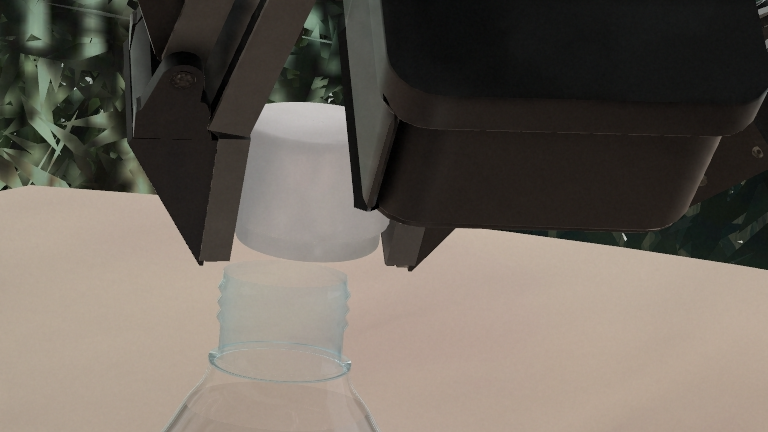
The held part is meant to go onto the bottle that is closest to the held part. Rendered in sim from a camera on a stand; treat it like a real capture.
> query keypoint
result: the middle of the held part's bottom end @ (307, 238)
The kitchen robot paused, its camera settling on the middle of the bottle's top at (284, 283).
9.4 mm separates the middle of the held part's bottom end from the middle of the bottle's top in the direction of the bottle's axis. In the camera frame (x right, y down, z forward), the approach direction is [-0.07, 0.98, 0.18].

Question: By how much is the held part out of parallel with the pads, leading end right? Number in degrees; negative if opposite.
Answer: 0

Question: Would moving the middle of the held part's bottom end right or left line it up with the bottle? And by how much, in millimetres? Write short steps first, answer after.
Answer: Leading end at (307, 238), bottle at (284, 283)
Gap along the axis ≈ 9.4 mm
Pushed straight on, it lands at (304, 284)
Its miss has a component of 19.2 px right
Scale that way ≈ 4.96 px/mm
Offset = 19.2 / 4.96 = 3.9 mm
Final answer: Left, 3.9 mm

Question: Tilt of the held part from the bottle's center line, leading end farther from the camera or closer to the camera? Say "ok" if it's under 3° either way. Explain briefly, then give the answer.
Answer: If it were straight, the held part would be seen about 79° from end-on
It's seen about 71° from end-on
Its top leans 79 - 71 = 8° closer to the camera, so its leading end points farther from the camera
Final answer: Farther

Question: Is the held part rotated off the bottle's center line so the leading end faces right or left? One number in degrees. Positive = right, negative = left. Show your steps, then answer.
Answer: Leading end at (307, 238)
20 mm back along its center line: (315, 143)
If it were straight, that would be at (313, 140)
The difference has a component of 1.9 px right
At about 5.03 px/mm, that's 1.9 / 5.03 = 0.4 mm
Its top leans asin(0.4 / 20) = 1° that way, so its leading end points left
Final answer: -1

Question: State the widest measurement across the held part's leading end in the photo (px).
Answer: 144 px

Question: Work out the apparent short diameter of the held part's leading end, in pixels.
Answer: 46 px

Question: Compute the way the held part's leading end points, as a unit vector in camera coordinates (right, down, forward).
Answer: [-0.09, 0.95, 0.31]

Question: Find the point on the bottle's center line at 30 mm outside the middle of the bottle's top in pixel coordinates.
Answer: (294, 136)

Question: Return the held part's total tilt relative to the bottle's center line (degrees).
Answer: 8°
